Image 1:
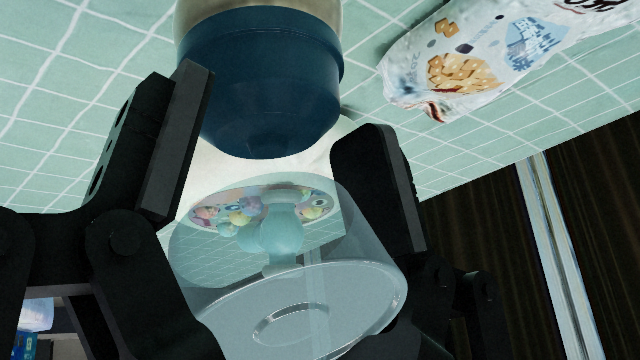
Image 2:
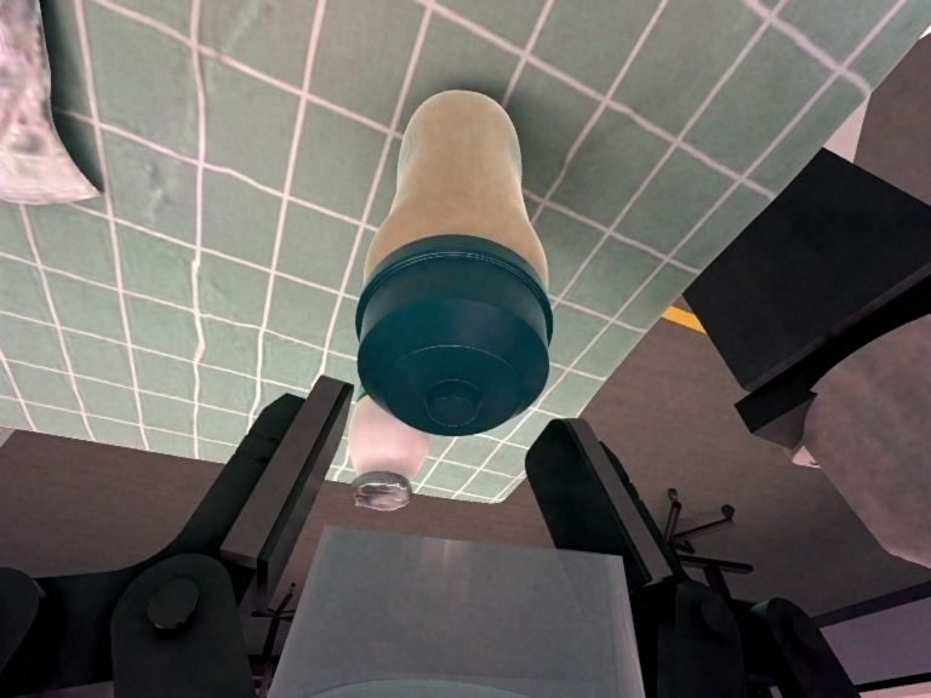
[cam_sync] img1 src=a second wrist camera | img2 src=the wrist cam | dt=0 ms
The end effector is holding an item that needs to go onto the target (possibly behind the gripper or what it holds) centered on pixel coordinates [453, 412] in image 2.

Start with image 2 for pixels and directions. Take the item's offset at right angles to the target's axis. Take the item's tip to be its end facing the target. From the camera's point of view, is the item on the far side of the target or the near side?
The far side
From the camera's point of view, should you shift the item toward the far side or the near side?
The near side
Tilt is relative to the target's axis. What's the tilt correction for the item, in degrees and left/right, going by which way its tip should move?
5.6° left
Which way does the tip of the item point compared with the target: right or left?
Right
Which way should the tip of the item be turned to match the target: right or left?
Left
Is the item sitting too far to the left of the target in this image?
No
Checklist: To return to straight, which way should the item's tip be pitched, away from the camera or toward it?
The tip should be pitched 21.2° away from the camera.
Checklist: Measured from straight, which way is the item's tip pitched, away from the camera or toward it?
The tip is pitched 21.2° toward the camera.
